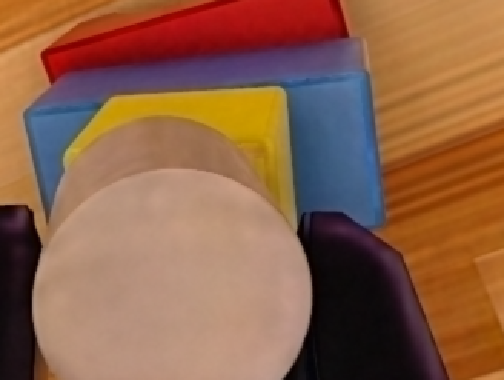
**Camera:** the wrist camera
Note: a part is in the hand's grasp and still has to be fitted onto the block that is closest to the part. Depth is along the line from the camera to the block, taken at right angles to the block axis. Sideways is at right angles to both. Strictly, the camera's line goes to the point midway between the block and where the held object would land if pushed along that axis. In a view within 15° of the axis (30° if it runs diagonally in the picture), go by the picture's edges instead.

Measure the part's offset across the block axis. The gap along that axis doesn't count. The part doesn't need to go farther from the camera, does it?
Yes, it does.

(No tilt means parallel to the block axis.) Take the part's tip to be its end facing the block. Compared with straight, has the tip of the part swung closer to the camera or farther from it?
farther

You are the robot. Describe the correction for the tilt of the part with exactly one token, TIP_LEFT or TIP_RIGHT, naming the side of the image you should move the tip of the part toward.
TIP_RIGHT

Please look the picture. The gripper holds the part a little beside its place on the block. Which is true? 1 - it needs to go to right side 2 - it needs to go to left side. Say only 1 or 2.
1

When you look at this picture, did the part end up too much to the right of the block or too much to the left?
left

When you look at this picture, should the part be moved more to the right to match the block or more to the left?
right
